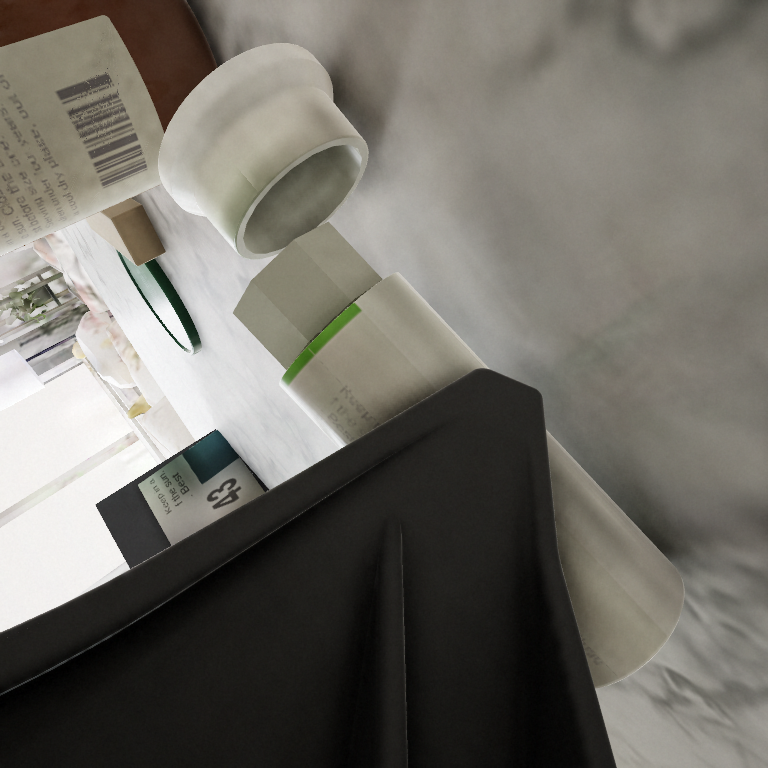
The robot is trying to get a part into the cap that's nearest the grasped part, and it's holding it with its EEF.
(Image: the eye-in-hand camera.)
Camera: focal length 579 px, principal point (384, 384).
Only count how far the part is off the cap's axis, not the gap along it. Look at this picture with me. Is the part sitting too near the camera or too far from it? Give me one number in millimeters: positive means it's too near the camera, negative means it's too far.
-2.1 mm
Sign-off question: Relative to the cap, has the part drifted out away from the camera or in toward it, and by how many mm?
Out away from the camera, 2.1 mm
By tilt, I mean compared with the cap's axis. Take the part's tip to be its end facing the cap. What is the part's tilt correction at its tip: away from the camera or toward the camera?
The tip needs 5° away from the camera.
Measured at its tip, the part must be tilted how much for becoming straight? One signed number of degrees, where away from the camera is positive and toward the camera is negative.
+5°
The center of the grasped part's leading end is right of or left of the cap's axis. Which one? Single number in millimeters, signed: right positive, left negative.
-10.2
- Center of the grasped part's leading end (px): (285, 271)
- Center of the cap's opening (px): (304, 202)
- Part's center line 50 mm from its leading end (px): (479, 479)
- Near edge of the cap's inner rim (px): (285, 173)
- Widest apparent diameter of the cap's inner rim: 148 px
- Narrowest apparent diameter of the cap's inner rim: 60 px
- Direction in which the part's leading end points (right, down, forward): [-0.68, -0.73, -0.01]
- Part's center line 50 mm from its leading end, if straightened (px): (468, 495)
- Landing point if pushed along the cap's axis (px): (262, 244)
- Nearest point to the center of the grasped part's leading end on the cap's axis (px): (327, 230)
